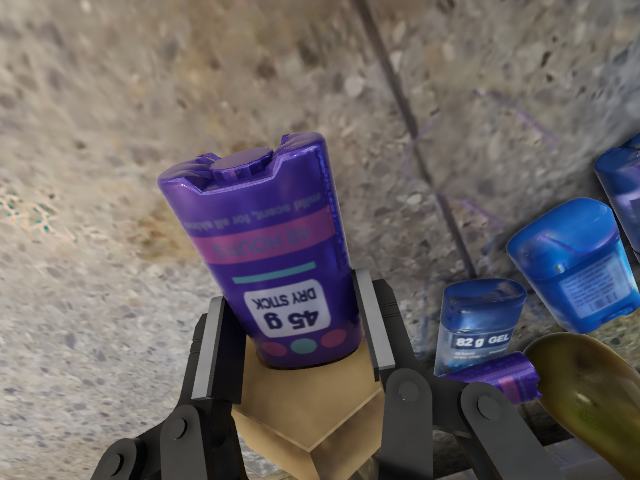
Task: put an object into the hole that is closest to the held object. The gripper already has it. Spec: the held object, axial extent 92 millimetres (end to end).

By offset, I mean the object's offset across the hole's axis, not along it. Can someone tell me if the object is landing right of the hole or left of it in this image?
It's landing right of it.

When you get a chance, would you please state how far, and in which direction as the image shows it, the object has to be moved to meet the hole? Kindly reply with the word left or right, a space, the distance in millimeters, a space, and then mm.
left 2.0 mm

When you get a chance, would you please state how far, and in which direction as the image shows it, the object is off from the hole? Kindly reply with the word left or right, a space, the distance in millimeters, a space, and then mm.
right 2.0 mm

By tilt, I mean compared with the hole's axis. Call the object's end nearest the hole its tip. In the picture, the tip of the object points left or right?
right

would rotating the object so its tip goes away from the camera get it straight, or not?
no

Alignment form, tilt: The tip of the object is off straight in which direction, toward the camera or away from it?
The tip is off straight by 5° away from the camera.

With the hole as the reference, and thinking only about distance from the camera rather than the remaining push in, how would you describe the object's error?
Closer to the camera than the target
